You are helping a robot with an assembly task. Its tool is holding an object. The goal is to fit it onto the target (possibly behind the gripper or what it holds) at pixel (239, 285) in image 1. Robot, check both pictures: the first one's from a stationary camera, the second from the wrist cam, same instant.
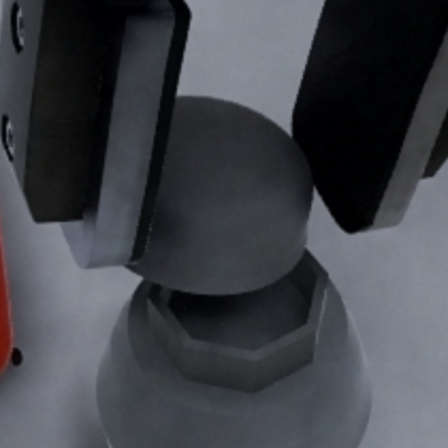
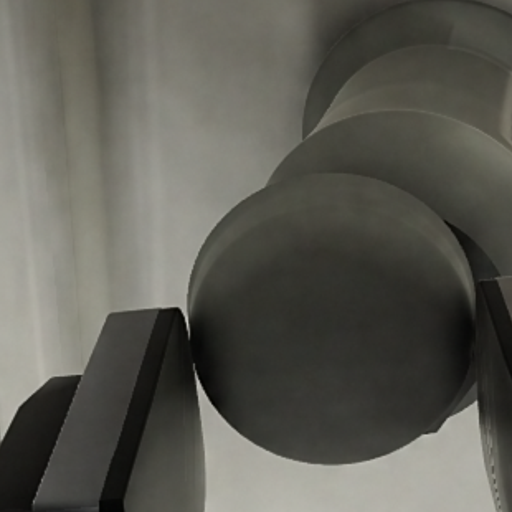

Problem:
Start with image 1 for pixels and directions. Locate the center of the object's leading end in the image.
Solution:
[196, 211]

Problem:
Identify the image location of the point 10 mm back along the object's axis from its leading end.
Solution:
[211, 153]

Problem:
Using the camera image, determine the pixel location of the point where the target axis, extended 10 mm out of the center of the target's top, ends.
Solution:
[241, 236]

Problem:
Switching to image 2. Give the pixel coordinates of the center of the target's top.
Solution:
[373, 355]

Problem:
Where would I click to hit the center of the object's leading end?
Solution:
[331, 311]

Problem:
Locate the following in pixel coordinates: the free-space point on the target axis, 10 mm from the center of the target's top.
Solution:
[357, 404]

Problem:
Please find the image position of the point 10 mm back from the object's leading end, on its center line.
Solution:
[332, 355]

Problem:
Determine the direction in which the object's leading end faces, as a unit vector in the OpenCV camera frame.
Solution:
[-0.03, -0.47, 0.88]

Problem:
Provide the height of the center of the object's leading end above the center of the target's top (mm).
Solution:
6.1 mm

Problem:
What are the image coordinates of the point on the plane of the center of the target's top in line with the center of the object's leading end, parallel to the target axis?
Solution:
[342, 284]

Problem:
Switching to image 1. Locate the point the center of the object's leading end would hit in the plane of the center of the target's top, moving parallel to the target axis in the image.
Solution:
[196, 241]

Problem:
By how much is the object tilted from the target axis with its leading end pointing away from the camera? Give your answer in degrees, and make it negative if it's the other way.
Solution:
-7

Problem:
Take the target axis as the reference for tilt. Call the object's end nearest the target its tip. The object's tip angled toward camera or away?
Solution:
toward

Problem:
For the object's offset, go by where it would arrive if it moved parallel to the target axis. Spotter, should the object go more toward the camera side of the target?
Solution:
Yes
